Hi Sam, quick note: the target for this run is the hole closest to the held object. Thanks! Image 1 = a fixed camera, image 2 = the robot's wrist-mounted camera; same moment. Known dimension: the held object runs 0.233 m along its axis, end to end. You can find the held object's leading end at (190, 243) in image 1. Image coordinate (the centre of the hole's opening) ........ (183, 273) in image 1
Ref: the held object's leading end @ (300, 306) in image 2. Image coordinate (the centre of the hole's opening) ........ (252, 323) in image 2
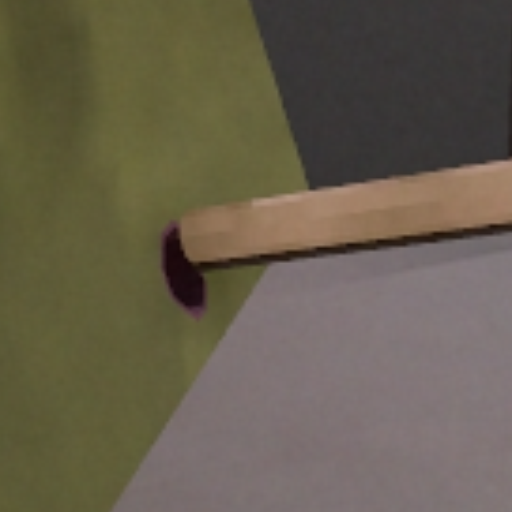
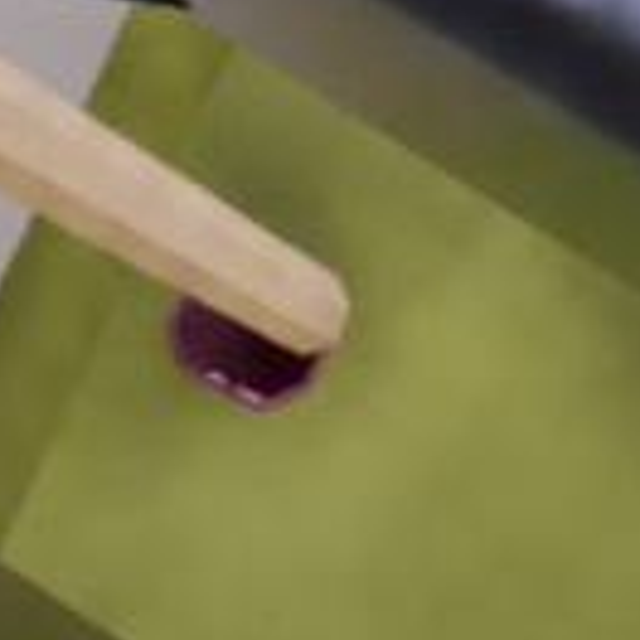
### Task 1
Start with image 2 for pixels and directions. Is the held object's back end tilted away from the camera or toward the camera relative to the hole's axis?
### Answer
away
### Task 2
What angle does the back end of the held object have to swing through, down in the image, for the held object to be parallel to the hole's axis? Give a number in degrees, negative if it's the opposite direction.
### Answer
1
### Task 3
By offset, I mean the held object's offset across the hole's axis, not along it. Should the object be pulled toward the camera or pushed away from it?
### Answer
pushed
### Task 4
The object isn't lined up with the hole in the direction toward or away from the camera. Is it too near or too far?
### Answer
Too near
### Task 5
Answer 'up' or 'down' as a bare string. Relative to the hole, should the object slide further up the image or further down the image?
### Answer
down
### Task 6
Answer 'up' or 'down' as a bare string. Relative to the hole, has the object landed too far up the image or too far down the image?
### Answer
up
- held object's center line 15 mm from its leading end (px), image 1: (358, 219)
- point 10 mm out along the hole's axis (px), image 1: (291, 252)
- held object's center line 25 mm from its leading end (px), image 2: (50, 159)
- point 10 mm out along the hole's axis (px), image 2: (166, 280)
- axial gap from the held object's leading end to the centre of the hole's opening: 2.4 mm
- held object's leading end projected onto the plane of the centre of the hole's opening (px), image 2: (319, 316)
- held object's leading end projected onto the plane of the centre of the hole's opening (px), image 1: (164, 248)
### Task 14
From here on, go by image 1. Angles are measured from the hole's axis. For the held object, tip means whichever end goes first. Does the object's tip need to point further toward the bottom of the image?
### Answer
Yes
